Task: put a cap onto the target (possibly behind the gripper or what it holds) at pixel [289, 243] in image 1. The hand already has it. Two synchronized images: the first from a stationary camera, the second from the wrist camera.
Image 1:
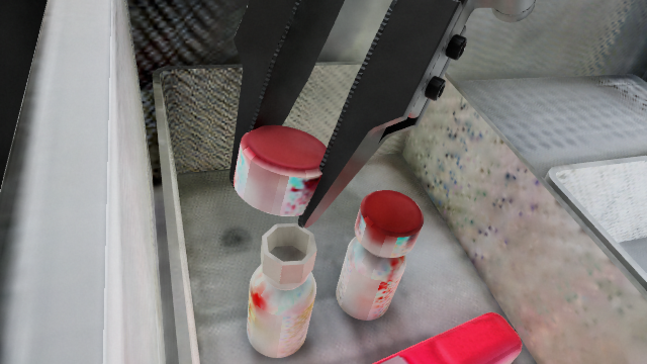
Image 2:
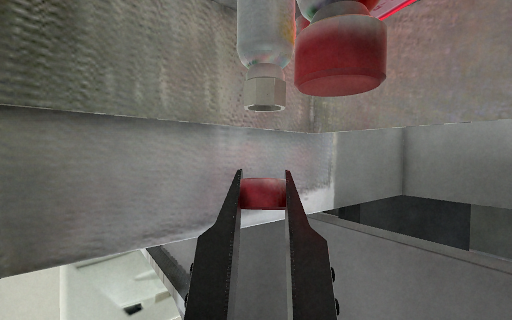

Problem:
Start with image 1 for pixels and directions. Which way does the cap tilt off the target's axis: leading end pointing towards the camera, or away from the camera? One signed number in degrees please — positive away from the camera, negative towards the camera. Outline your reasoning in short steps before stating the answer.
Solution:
If it were straight, the cap would be seen about 46° from end-on
It's seen about 56° from end-on
Its rear end leans 56 - 46 = 10° away from the camera, so its leading end points towards the camera
Answer: -10

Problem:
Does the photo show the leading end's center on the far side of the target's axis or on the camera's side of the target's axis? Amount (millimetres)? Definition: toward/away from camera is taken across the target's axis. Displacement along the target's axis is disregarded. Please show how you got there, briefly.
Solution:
Image 1: leading end at (277, 189), target at (289, 243)
Image 2: leading end at (263, 180), target at (264, 108)
Let g be the gap along the axis, d the offset away from image 1's camera, and s the offset to the right in image 1
s ≈ -5.2 mm
In image 1 it looks 13.1 mm out along the axis: 0.64 g + 0.77 d + 0.02 s = 13.1
In image 2 it looks 32.1 mm out along the axis: 0.98 g - 0.16 d - 0.1 s = 32.1
Solving: g = 30.8 mm, d = -8.5 mm
Answer: 8.5 mm to the camera's side
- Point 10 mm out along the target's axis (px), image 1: (292, 221)
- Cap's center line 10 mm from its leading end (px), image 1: (286, 156)
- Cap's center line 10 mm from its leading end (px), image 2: (263, 202)
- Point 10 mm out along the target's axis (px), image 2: (264, 132)
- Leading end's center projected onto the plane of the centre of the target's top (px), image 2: (264, 112)
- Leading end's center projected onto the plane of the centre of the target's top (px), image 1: (269, 262)
